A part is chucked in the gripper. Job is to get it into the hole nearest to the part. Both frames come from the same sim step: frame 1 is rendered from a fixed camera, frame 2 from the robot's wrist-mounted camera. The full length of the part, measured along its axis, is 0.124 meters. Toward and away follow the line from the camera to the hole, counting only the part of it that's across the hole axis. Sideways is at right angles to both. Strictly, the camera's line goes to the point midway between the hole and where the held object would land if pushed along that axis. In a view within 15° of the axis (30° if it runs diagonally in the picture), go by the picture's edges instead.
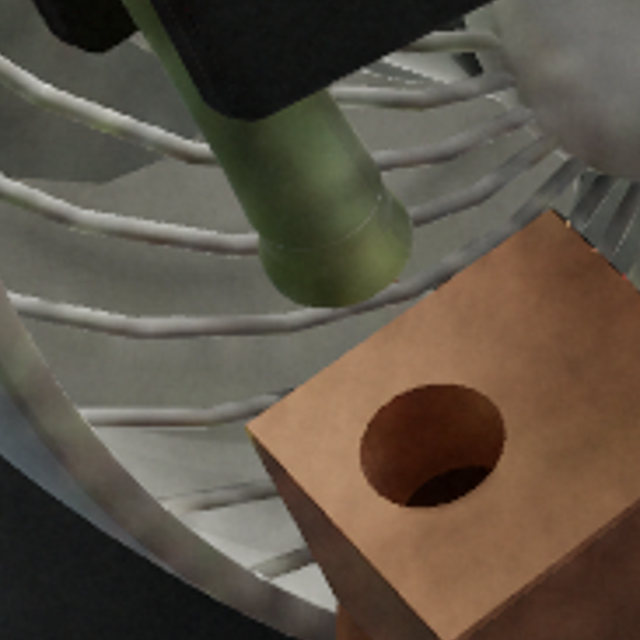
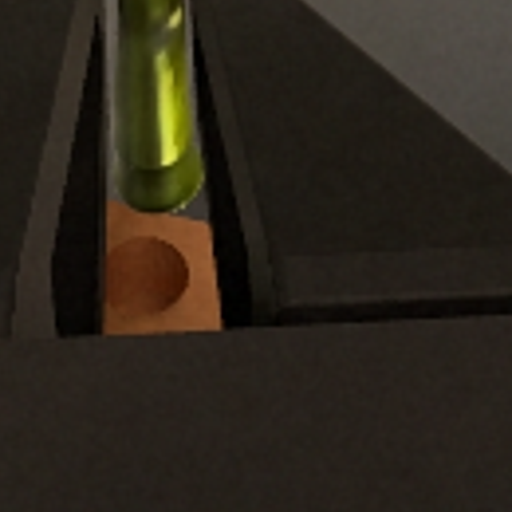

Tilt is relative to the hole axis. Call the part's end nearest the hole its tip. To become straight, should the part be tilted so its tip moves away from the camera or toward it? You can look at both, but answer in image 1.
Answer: It should be tilted so its tip moves toward the camera.
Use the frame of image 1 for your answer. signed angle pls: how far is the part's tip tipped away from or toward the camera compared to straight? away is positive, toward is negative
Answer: +3°
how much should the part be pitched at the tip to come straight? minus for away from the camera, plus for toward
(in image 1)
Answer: +3°
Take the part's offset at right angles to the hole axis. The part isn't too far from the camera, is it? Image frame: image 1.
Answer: Yes, it is.
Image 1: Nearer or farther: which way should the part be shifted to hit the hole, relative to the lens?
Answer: Nearer
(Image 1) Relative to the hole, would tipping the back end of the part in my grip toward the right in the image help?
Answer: Yes
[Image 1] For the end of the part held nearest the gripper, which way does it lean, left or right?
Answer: left
